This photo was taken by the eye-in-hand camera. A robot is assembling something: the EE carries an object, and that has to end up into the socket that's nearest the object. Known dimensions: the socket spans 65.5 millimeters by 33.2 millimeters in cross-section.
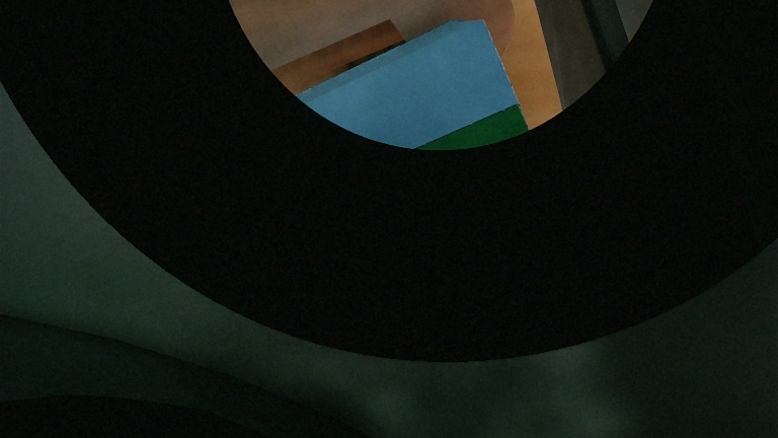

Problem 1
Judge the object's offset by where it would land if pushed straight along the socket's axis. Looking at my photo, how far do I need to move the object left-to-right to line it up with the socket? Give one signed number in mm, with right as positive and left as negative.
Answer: -17 mm
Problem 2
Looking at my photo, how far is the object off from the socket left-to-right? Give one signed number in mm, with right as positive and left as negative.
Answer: +17 mm
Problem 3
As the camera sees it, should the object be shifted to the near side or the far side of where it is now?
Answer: the far side
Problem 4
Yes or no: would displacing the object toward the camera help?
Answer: No
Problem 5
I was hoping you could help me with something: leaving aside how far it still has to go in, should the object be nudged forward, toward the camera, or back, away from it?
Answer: back
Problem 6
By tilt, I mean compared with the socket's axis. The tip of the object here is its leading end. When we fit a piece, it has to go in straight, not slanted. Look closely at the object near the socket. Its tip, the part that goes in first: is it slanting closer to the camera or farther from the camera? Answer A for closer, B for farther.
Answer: B
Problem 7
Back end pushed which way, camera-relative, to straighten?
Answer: Away from the camera.
